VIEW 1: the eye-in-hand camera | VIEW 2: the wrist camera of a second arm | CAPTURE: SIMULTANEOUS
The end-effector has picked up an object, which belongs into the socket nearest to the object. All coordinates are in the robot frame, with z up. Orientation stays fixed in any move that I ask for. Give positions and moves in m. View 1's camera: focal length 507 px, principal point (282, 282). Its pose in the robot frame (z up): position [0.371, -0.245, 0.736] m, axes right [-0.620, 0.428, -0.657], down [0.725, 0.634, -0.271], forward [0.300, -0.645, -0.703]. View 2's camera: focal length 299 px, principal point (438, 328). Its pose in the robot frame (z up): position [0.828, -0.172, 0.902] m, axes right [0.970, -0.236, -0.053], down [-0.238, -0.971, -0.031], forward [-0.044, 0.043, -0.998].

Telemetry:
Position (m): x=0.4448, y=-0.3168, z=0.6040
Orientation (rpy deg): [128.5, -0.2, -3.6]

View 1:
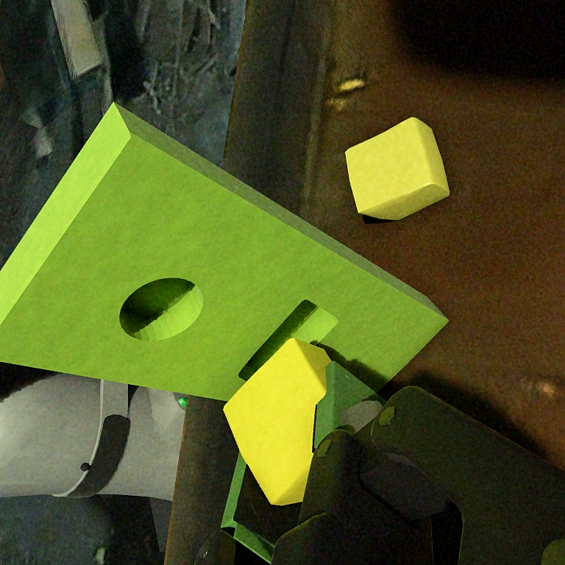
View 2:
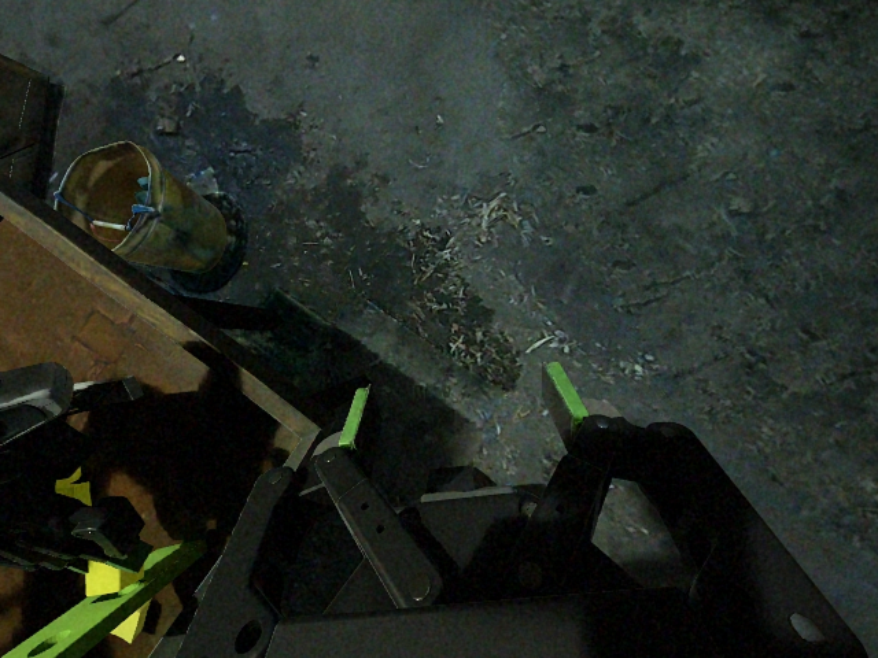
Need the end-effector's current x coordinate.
0.4448 m
